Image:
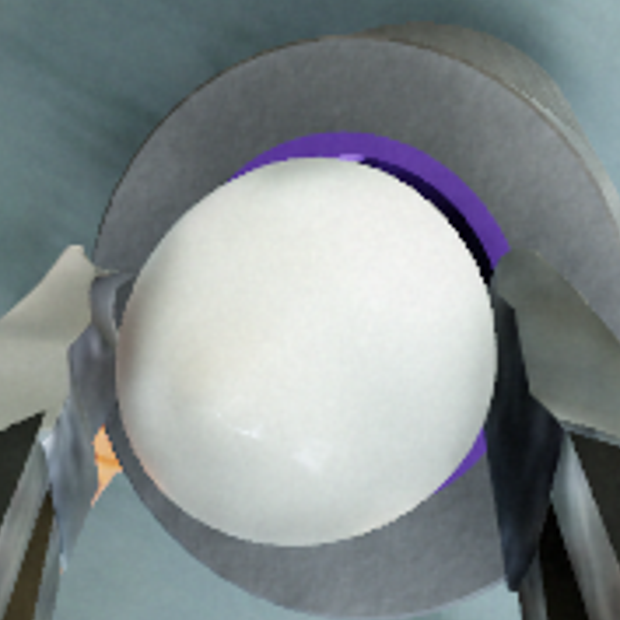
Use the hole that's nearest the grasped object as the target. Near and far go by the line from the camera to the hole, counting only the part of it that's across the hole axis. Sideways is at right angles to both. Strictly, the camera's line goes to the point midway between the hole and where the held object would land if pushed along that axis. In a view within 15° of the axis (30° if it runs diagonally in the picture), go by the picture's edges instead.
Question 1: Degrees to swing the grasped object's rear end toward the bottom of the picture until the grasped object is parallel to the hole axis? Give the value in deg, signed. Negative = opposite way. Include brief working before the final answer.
Leading end at (322, 337)
30 mm back along its center line: (221, 396)
If it were straight, that would be at (219, 378)
The difference has a component of 18.0 px toward the bottom of the picture
At about 12.08 px/mm, that's 18.0 / 12.08 = 1.5 mm
Its rear end leans asin(1.5 / 30) = 3° that way, so its leading end points toward the top of the picture
Answer: -3

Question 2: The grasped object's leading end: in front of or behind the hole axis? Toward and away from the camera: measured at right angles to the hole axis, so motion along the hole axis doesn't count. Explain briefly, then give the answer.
Leading end at (322, 337), hole at (343, 318)
Gap along the axis ≈ 16.4 mm
Pushed straight in, it lands at (361, 321)
Its miss has a component of 16.1 px toward the viewer
Scale that way ≈ 7.82 px/mm
Offset = 16.1 / 7.82 = 2.1 mm
Answer: in front
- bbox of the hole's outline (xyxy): [192, 154, 503, 488]
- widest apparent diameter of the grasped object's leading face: 367 px
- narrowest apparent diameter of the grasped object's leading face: 336 px
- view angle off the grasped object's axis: 19°
